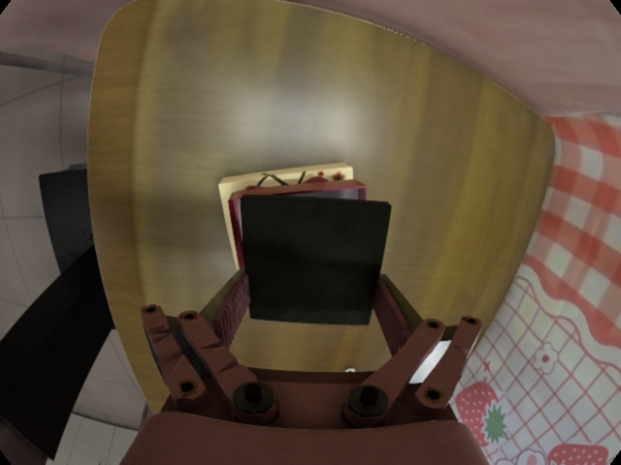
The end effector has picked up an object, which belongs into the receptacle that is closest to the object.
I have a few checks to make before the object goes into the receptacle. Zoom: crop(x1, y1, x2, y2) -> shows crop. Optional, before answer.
crop(210, 130, 450, 370)
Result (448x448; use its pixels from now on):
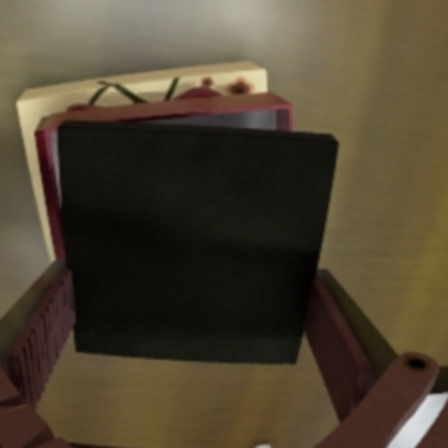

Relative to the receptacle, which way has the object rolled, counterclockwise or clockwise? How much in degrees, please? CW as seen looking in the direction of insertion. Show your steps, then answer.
Across its leading end, its midline runs from [70, 242] to [313, 255]
Matched to the receptacle, that would run from [72, 252] to [314, 245]
So it's rolled about 6° clockwise
=> clockwise, 6°

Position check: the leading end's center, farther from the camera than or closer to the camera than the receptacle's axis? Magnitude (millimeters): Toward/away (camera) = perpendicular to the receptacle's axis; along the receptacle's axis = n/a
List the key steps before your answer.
Leading end at [192, 250], receptacle at [180, 233]
Gap along the axis ≈ 18.5 mm
Pushed straight in, it lands at [182, 224]
Its miss has a component of 7.9 px closer to the camera
Scale that way ≈ 2.54 px/mm
Offset = 7.9 / 2.54 = 3.1 mm
=> closer, 3.1 mm

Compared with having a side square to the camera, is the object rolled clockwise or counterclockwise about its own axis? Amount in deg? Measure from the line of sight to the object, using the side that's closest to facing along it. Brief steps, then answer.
Across its leading end, its midline runs from [70, 242] to [313, 255]
Square to the camera, that would run from [70, 241] to [313, 256]
So it's rolled about 0°
=> 0°

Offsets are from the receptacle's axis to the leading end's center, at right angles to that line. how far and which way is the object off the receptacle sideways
1.7 mm right

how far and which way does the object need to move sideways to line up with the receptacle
1.7 mm left

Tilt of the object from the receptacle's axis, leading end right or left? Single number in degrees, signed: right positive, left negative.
12

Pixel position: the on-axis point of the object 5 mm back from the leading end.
[191, 258]

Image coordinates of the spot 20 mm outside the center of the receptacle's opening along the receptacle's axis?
[190, 262]

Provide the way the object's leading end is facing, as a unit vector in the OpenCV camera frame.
[0.04, -0.39, 0.92]

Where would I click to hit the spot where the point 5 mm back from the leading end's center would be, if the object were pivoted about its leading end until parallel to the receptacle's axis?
[195, 258]
